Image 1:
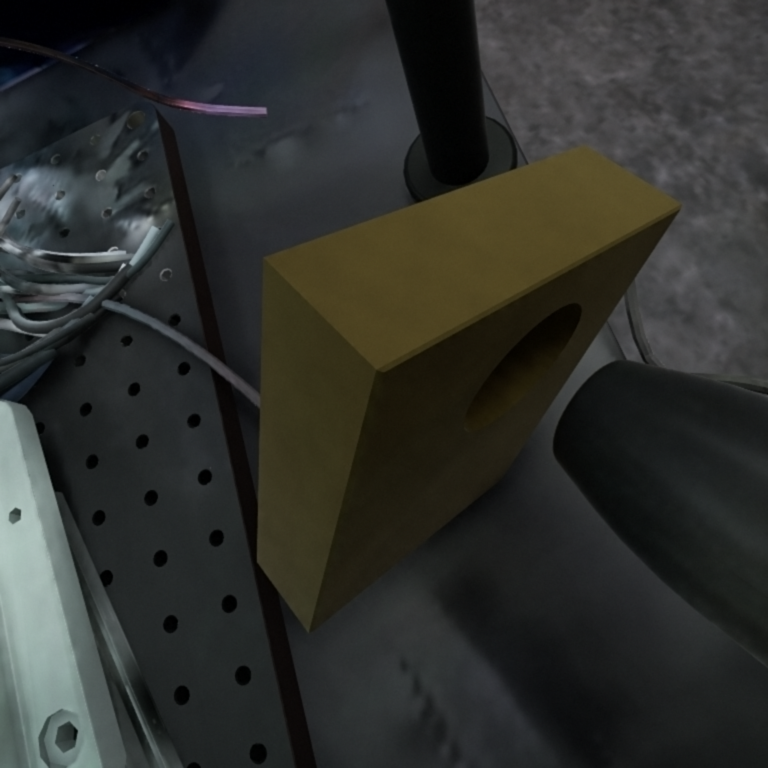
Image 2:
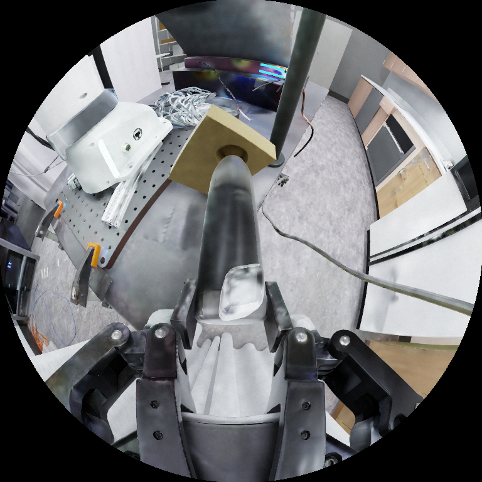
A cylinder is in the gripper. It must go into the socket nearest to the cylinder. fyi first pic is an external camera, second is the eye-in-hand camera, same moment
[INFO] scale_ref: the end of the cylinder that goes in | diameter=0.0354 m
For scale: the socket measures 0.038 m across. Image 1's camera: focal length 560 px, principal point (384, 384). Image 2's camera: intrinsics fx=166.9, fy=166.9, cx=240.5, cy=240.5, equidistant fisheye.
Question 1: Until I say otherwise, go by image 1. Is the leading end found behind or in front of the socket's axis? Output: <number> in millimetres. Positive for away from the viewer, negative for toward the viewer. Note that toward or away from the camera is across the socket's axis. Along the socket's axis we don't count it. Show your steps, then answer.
Image 1: leading end at (587, 408), socket at (523, 370)
Image 2: leading end at (232, 164), socket at (231, 157)
Let g be the gap along the axis, d the offset away from image 1's camera, and s the offset downward in image 1
s ≈ -2.8 mm
In image 1 it looks 15.2 mm out along the axis: 0.97 g + 0.24 d = 15.2
In image 2 it looks 8.0 mm out along the axis: 0.67 g + 0.7 d + 0.22 s = 8.0
Solving: g = 16.5 mm, d = -3.5 mm
So: -3.5
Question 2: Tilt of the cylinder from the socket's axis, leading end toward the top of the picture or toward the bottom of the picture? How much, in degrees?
7° down
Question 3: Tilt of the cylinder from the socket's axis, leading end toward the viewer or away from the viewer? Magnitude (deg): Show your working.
If it were straight, the cylinder would be seen about 83° from end-on
It's seen about 70° from end-on
Its tail end leans 83 - 70 = 13° toward the viewer, so its leading end points away from the viewer
So: 13° away
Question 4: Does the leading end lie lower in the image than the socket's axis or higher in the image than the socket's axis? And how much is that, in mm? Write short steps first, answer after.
Leading end at (587, 408), socket at (523, 370)
Gap along the axis ≈ 16.6 mm
Pushed straight in, it lands at (528, 359)
Its miss has a component of 12.5 px toward the top of the picture
Scale that way ≈ 4.51 px/mm
Offset = 12.5 / 4.51 = 2.8 mm
So: 2.8 mm higher
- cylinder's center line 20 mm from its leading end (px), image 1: (676, 464)
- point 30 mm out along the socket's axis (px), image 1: (630, 463)
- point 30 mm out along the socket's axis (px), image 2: (228, 175)
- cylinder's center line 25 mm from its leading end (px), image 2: (231, 177)
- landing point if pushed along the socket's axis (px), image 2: (233, 154)
